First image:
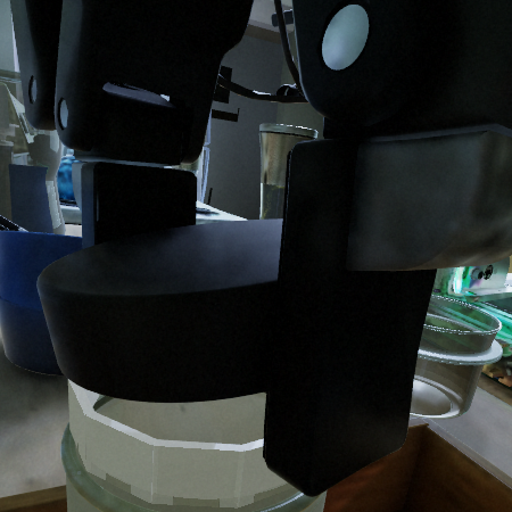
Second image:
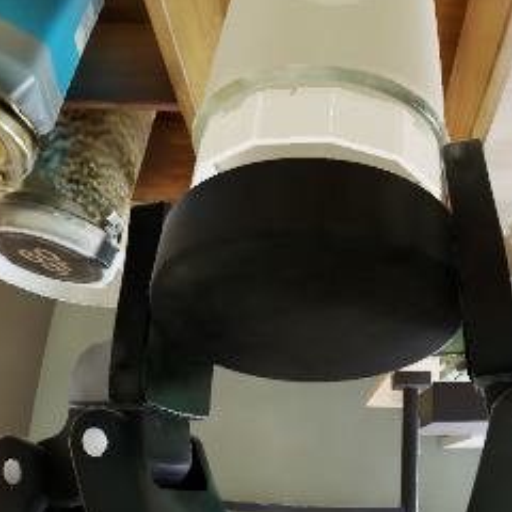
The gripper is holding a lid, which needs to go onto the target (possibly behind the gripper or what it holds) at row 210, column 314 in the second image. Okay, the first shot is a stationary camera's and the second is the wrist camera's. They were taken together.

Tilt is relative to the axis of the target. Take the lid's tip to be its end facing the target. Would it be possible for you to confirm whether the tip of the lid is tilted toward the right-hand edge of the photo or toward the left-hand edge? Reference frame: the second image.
It is tilted toward the left-hand edge.

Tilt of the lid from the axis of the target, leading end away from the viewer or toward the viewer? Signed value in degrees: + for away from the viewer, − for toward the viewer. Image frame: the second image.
11.9

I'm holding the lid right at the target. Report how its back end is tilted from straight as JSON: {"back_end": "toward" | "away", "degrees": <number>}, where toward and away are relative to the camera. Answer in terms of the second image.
{"back_end": "toward", "degrees": 11.9}

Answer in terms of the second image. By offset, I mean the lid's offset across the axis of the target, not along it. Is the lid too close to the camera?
No.
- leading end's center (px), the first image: (219, 323)
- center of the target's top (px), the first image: (209, 371)
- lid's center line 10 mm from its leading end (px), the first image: (211, 265)
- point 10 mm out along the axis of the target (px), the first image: (214, 317)
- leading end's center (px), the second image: (311, 258)
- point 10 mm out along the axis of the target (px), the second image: (310, 262)
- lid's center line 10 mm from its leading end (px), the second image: (308, 309)
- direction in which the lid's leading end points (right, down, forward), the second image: [0.00, -0.70, 0.72]
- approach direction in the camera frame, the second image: [0.05, -0.83, 0.56]
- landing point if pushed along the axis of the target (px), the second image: (314, 212)
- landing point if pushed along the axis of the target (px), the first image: (215, 371)

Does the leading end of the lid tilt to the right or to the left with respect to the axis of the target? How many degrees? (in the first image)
right, 11.8 deg

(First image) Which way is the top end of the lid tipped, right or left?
It's tipped left.
